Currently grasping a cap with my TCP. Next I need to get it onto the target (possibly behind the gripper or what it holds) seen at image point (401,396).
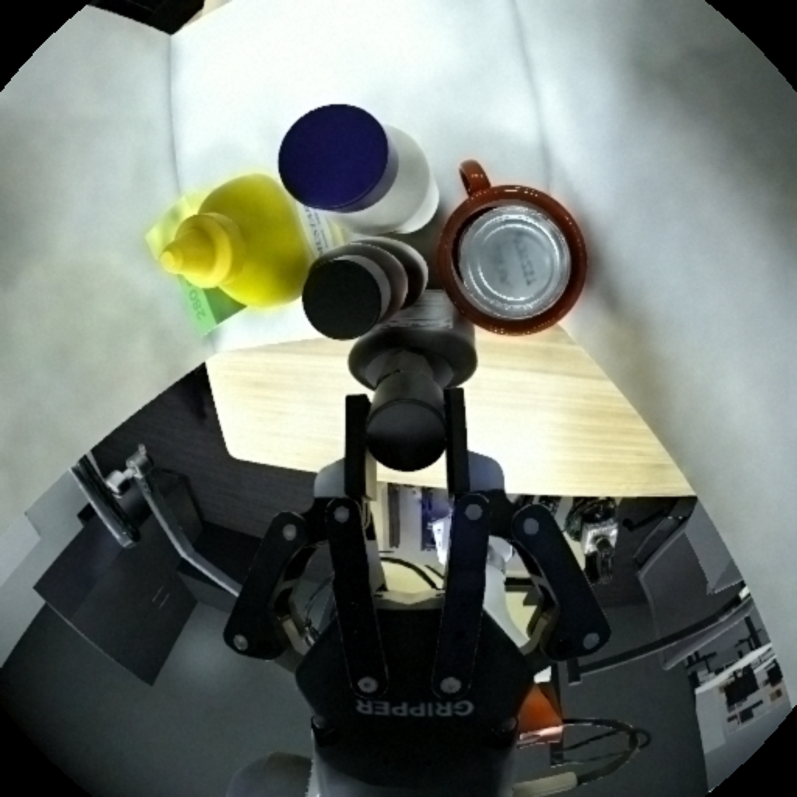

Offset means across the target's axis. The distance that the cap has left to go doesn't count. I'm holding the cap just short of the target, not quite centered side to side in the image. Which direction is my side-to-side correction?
Leftward.
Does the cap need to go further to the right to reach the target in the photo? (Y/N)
N
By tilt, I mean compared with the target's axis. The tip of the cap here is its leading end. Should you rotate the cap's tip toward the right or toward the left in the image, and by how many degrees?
Toward the right, 4°
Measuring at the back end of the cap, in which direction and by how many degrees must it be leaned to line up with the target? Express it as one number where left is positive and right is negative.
+4°
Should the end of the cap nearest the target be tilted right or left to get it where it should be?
right
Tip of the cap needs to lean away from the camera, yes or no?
No
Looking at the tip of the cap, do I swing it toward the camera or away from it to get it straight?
Toward
